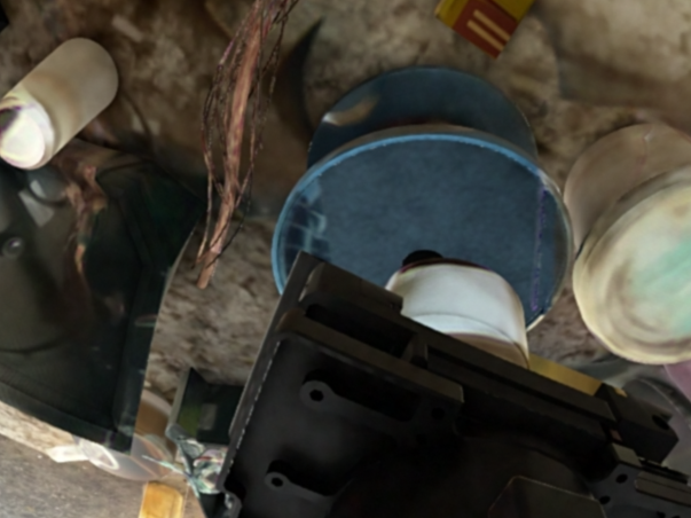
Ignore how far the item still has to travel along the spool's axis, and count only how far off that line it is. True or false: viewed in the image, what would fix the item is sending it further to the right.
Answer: False

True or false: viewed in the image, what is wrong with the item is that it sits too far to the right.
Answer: True

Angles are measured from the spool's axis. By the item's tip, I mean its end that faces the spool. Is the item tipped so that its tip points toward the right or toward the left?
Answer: Its tip points toward the right.

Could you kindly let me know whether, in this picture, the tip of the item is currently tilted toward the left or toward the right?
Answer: The tip is tilted toward the right.

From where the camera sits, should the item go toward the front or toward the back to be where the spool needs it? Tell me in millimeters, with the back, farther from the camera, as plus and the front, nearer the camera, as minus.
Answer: +9.8 mm

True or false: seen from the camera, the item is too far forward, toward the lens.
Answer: True

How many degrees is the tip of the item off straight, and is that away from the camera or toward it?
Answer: 2.6°, away from the camera

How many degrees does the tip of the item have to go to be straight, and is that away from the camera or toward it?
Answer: 2.6°, toward the camera
